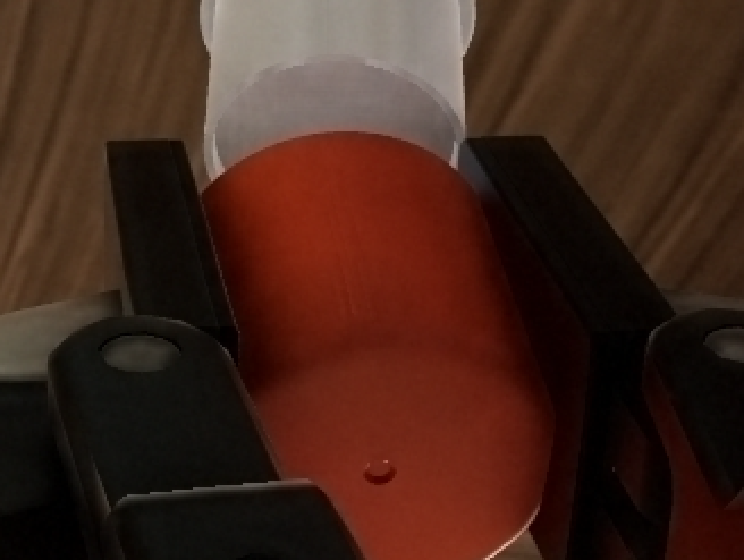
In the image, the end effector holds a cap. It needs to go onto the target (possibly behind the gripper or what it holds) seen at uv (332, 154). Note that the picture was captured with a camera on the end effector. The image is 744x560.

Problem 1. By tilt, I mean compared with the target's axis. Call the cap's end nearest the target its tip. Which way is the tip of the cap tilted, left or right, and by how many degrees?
Left, 9 degrees

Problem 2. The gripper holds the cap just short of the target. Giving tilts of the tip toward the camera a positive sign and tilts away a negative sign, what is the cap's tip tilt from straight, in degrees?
-8°

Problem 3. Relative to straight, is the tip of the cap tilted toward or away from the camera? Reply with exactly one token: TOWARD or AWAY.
AWAY

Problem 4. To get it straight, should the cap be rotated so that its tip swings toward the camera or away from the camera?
Toward the camera
